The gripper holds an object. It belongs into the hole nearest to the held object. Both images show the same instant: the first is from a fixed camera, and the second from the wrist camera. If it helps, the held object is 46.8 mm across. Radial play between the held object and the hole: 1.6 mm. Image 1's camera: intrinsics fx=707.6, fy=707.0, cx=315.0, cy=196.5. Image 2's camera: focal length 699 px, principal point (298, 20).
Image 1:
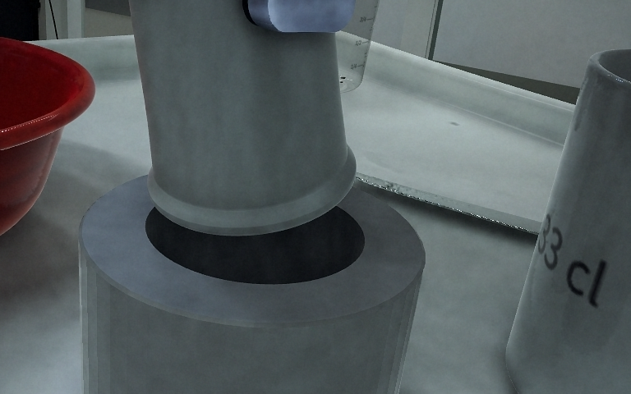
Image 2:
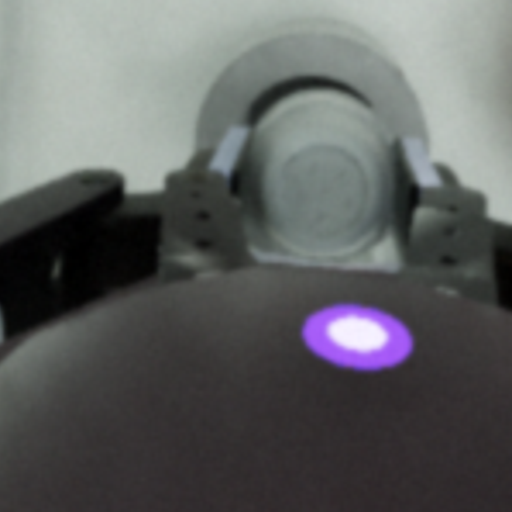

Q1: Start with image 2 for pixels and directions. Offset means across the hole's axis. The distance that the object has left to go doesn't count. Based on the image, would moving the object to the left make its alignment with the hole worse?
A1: No
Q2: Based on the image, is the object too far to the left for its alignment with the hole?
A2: No
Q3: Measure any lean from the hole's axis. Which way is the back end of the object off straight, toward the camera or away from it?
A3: Toward the camera, by 13°.
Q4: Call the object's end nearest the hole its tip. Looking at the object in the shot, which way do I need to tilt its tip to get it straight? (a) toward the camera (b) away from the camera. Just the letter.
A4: a
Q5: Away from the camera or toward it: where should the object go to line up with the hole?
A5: Toward it
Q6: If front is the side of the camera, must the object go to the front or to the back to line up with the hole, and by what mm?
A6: To the front, 0.6 mm.
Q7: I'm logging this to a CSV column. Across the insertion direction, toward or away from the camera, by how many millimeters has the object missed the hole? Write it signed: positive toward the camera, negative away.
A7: -0.6
